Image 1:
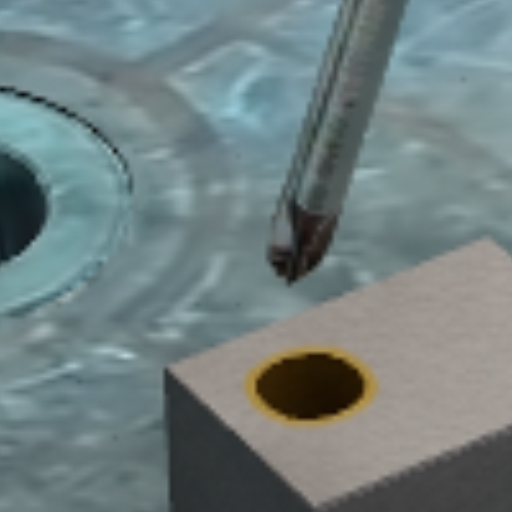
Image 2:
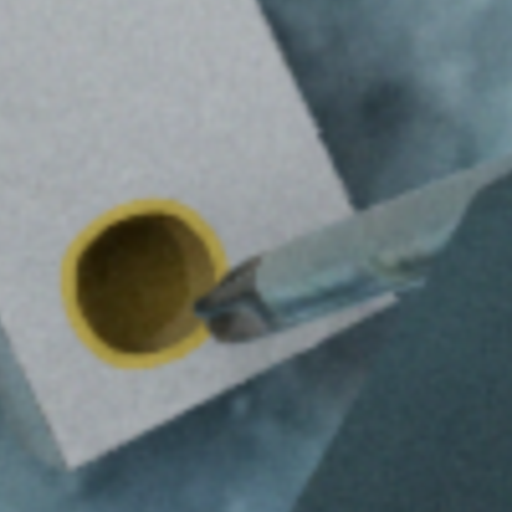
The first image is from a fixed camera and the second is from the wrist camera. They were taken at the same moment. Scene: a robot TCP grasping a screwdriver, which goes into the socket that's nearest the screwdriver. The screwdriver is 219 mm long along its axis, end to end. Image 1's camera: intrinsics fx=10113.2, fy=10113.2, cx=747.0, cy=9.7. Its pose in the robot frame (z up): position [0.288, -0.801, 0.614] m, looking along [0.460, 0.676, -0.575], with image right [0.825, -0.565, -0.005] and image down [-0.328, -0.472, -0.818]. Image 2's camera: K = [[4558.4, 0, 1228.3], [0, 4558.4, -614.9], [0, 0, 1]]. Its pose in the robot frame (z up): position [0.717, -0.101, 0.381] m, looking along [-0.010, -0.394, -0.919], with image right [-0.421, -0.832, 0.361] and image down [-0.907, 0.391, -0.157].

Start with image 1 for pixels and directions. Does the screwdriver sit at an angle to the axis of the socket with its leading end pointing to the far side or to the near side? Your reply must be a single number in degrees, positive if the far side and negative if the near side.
16
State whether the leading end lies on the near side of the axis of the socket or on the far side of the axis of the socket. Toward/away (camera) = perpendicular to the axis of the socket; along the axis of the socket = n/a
Near side
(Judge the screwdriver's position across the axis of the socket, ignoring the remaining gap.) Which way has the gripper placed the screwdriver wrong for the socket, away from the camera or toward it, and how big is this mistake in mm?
Toward the camera, 2.5 mm.
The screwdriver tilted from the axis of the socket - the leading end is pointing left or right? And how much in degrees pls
Left, 12°
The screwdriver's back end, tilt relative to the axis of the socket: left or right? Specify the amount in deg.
Right, 12°
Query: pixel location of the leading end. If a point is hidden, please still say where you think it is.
[287, 277]
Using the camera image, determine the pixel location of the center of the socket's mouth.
[310, 386]
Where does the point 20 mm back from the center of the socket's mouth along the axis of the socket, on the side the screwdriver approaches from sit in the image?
[304, 217]
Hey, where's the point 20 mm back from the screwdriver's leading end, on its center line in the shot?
[328, 148]
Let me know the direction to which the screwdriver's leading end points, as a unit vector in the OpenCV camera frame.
[-0.22, 0.62, 0.75]
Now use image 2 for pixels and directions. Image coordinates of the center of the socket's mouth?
[145, 283]
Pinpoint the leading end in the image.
[208, 316]
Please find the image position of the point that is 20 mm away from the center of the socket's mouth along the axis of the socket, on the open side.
[186, 290]
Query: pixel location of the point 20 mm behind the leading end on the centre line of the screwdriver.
[338, 267]
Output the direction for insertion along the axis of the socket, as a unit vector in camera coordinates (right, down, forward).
[-0.36, 0.16, 0.92]
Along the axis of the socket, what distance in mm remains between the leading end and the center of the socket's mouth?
14.9 mm
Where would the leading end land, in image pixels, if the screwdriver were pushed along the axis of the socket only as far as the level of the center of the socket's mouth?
[177, 310]
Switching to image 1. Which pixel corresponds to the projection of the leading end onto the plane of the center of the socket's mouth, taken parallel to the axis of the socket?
[292, 403]
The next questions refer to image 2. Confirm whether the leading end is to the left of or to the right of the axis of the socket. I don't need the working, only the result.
Right
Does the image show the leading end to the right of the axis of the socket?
Yes
